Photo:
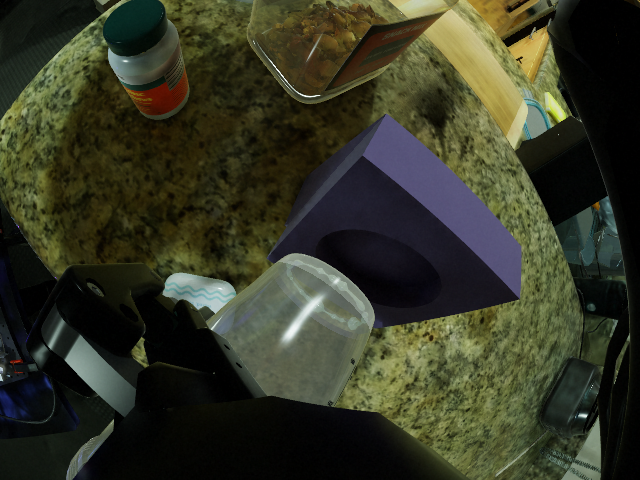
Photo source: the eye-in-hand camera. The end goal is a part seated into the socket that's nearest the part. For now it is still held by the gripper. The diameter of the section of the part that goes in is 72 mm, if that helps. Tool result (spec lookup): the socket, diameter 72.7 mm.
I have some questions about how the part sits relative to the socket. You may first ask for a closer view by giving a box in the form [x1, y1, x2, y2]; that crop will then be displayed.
[200, 130, 510, 440]
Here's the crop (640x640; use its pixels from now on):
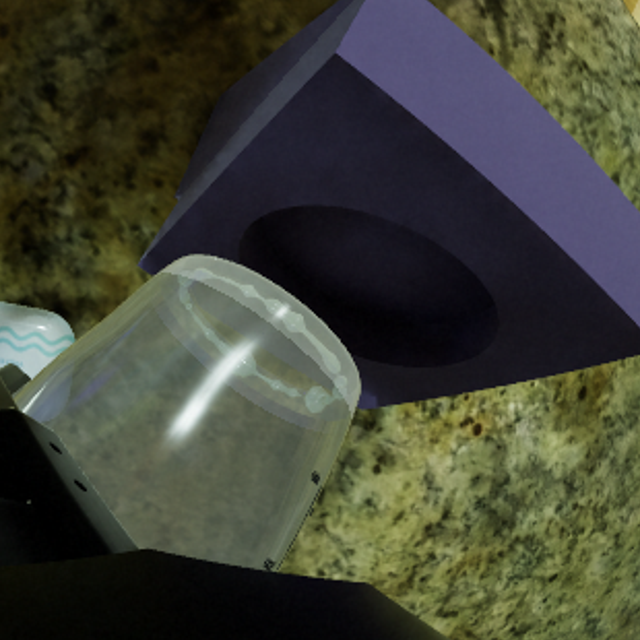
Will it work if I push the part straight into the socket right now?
Not yet. Tilt the part's tail end 11 degrees right, pivoting on its leading end. Move the part 21.2 mm right and 22.8 mm closer to the camera. Then guide it straight in.
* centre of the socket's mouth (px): (363, 299)
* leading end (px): (267, 329)
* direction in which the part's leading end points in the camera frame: [0.58, -0.67, 0.47]
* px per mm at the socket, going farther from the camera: 1.8
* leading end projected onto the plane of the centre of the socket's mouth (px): (280, 303)
